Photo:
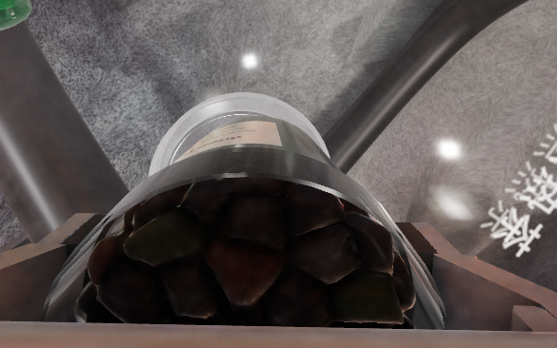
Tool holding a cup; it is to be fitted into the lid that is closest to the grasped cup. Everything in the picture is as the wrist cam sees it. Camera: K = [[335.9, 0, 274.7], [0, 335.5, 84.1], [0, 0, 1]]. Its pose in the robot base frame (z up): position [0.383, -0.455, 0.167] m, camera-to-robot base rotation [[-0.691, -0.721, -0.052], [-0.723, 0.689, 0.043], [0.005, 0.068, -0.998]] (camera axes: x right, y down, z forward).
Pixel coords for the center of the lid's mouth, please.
(241, 190)
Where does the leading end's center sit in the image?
(258, 184)
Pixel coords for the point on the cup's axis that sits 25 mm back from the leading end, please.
(255, 223)
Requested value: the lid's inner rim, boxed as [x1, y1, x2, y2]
[159, 109, 322, 269]
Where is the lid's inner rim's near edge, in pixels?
(256, 110)
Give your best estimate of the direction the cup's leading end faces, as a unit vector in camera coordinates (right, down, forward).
[-0.02, -0.14, 0.99]
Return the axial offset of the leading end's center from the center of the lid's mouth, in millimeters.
2.9 mm
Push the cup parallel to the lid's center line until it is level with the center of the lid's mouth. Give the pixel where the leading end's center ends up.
(258, 181)
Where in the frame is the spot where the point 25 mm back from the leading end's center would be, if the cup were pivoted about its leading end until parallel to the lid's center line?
(254, 216)
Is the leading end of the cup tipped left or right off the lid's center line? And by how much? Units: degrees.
Left, 2°
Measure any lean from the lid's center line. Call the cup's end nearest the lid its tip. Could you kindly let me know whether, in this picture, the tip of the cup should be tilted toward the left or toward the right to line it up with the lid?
The tip should be tilted toward the right.
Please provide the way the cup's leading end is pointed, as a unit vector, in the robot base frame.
[0.07, -0.04, -1.00]
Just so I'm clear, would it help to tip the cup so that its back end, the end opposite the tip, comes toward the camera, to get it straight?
Yes
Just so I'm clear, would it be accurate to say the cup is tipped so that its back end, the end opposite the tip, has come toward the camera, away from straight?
No
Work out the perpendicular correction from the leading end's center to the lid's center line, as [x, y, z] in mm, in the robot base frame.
[1.9, 7.0, 0.0]
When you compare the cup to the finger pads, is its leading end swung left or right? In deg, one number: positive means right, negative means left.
0
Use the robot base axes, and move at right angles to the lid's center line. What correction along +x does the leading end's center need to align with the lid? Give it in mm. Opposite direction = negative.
1.9
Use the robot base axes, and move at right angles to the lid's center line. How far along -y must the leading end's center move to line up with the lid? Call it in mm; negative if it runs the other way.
-7.0
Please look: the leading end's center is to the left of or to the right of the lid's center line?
Right
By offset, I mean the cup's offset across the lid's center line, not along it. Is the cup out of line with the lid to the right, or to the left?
right
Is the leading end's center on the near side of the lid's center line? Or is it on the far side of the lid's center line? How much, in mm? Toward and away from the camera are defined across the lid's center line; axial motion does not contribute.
Near side, 4.6 mm
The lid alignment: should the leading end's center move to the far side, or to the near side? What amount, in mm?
Far side, 4.6 mm
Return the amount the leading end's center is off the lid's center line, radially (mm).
7.2 mm
